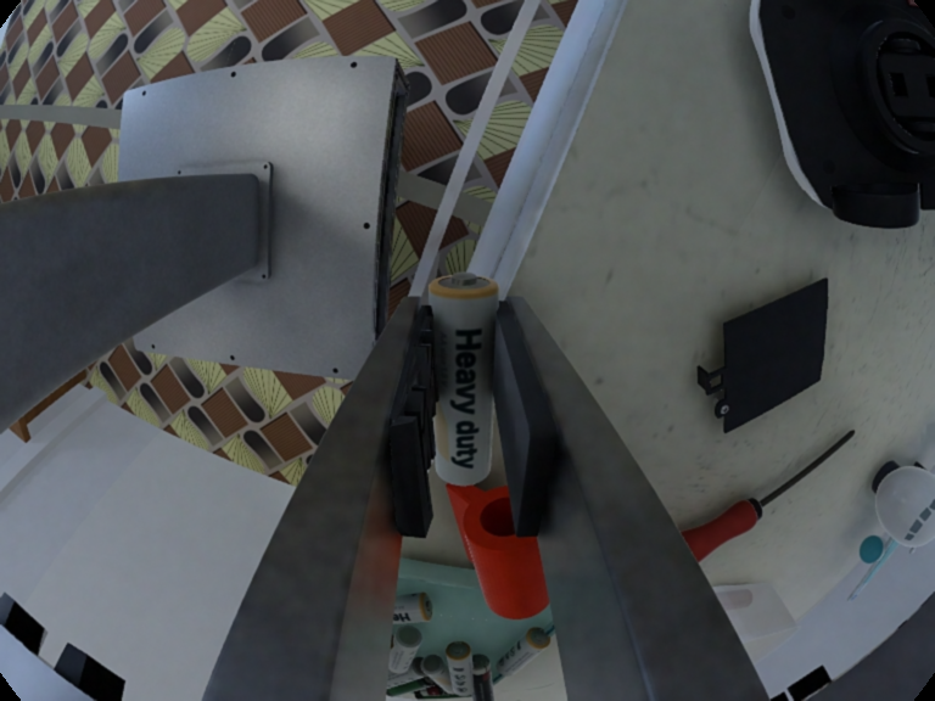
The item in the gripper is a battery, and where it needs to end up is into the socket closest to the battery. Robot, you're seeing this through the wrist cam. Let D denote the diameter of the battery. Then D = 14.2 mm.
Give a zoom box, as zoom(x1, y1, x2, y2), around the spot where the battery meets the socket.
zoom(290, 240, 650, 600)
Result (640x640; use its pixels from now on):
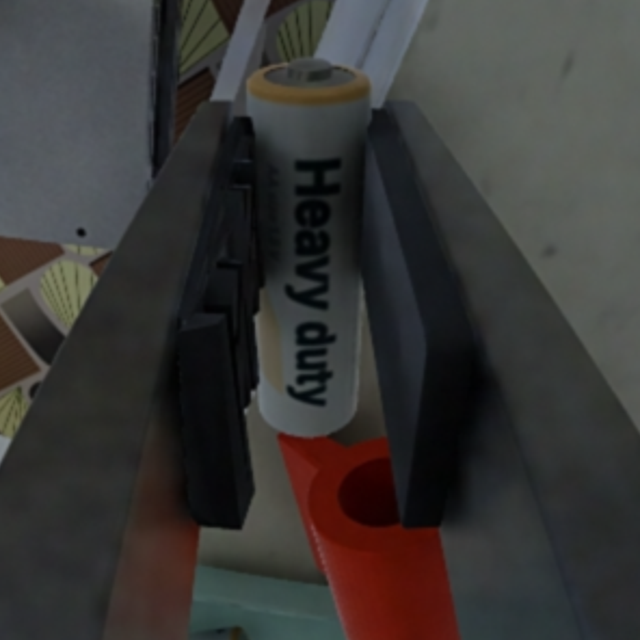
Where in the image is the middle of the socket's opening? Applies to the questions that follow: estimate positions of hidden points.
(384, 490)
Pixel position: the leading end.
(307, 407)
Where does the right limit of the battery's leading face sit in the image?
(355, 403)
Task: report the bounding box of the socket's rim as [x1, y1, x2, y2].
[337, 457, 431, 527]
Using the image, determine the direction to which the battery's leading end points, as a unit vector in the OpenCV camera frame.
[-0.01, 0.91, 0.42]
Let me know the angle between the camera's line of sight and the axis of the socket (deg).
41 degrees
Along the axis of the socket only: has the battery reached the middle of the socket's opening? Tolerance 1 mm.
No
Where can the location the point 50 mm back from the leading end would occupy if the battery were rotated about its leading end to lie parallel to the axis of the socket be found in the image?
(229, 71)
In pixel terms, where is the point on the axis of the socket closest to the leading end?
(366, 392)
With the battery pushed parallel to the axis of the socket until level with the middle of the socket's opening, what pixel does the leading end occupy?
(332, 504)
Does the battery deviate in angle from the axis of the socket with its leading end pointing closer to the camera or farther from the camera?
Farther
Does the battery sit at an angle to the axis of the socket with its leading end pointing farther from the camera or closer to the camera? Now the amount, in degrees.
Farther, 2 degrees
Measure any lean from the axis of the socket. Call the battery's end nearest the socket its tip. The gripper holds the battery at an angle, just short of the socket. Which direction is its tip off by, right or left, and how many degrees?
Left, 10 degrees
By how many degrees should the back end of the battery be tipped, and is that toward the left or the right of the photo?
10°, toward the left.
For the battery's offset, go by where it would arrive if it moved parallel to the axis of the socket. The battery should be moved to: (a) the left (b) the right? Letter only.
b
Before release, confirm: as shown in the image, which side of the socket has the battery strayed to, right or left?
Left
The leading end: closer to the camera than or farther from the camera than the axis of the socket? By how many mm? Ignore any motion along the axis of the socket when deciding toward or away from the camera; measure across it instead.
Closer, 0.6 mm
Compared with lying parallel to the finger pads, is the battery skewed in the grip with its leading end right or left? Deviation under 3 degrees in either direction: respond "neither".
neither
